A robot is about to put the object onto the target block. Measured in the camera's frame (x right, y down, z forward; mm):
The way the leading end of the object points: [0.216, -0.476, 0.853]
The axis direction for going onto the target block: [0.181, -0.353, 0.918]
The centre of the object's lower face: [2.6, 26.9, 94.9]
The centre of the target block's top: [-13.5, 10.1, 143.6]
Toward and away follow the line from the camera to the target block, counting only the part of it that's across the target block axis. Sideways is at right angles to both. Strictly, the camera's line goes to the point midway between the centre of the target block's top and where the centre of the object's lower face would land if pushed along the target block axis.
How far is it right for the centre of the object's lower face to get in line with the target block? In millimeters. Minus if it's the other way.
-22.6
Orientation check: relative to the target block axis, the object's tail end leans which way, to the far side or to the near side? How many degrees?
Far side, 8°
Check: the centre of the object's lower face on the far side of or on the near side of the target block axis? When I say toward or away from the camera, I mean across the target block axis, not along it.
Near side
